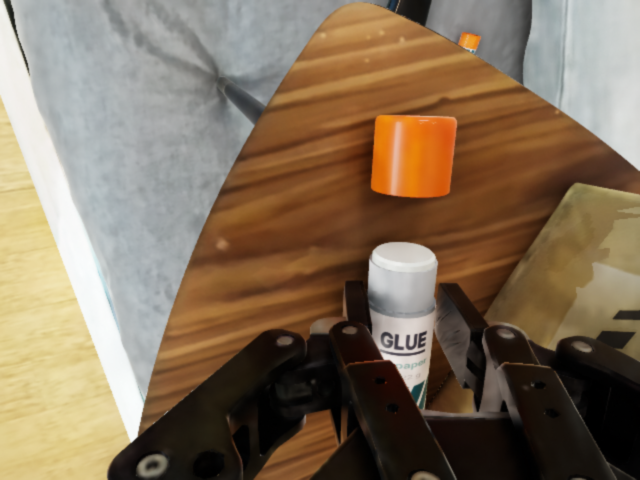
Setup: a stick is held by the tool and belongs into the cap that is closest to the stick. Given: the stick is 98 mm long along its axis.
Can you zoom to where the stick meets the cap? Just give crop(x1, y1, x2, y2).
crop(250, 140, 520, 410)
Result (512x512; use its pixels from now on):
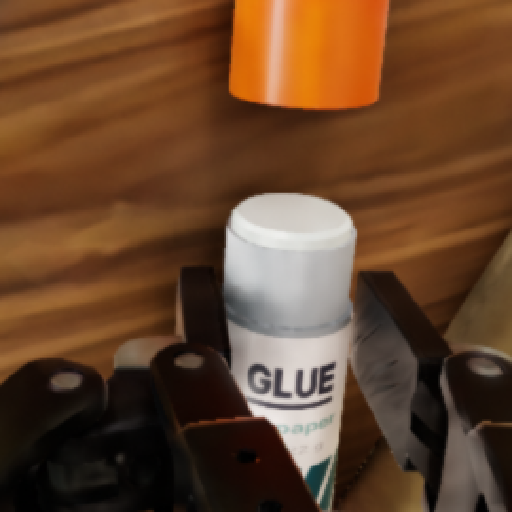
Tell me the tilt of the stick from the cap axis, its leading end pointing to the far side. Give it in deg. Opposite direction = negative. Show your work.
Leading end at (291, 211)
30 mm back along its center line: (281, 348)
If it were straight, that would be at (280, 353)
The difference has a component of 3.9 px to the far side
At about 2.29 px/mm, that's 3.9 / 2.29 = 1.7 mm
Its back end leans asin(1.7 / 30) = 3° that way, so its leading end points to the near side
Final answer: -3
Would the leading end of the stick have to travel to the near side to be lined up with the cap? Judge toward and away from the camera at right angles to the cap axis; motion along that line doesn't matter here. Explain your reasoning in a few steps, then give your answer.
Leading end at (291, 211), cap at (302, 94)
Gap along the axis ≈ 21.8 mm
Pushed straight in, it lands at (301, 97)
Its miss has a component of 3.2 px to the near side
Scale that way ≈ 0.93 px/mm
Offset = 3.2 / 0.93 = 3.4 mm
Final answer: no
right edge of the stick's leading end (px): (353, 216)
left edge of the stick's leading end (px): (232, 206)
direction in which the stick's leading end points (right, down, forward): [0.01, -0.94, -0.34]
